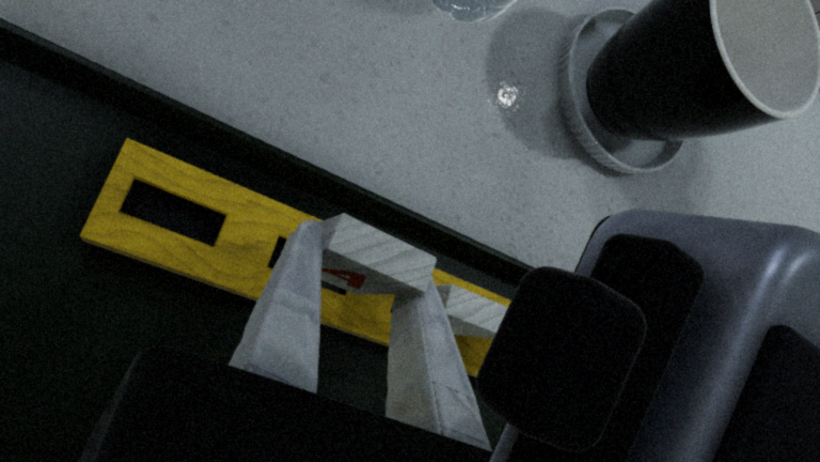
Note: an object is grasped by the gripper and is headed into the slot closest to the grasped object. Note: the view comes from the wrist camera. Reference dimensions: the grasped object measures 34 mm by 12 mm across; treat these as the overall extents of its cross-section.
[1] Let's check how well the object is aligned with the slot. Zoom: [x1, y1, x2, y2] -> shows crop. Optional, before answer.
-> [190, 150, 400, 360]
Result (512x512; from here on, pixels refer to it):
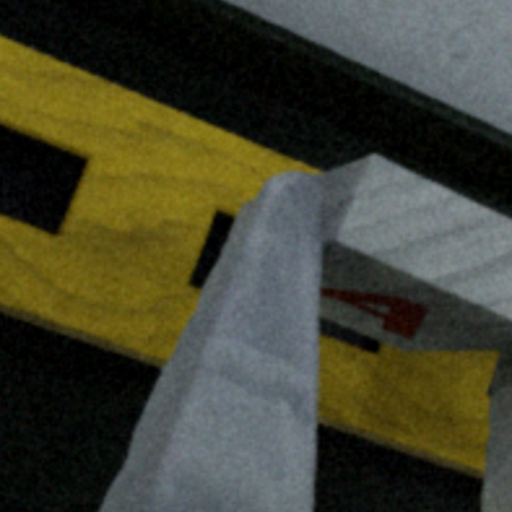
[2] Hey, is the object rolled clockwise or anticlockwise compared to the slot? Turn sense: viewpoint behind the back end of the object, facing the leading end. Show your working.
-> Across its leading end, its midline runs from [312, 313] to [339, 243]
Matched to the slot, that would run from [313, 314] to [338, 242]
So it's rolled about 2° clockwise
So: clockwise
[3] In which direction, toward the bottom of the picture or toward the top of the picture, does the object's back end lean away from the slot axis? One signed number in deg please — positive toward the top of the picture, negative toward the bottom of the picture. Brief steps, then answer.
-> Leading end at [326, 278]
50 mm back along its center line: [456, 256]
If it were straight, that would be at [452, 251]
The difference has a component of 6.2 px toward the bottom of the picture
At about 8.01 px/mm, that's 6.2 / 8.01 = 0.8 mm
Its back end leans asin(0.8 / 50) = 1° that way, so its leading end points toward the top of the picture
So: -1
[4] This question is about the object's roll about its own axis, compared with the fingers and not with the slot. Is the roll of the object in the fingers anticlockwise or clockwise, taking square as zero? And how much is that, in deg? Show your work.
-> Across its leading end, its midline runs from [312, 313] to [339, 243]
Square in the fingers, that would run from [312, 313] to [339, 243]
So it's rolled about 0°
So: 0 deg
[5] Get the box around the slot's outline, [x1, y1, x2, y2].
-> [186, 206, 405, 357]
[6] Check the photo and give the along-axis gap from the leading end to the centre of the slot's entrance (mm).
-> 22.9 mm
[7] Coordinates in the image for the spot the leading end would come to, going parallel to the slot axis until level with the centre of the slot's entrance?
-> [284, 287]
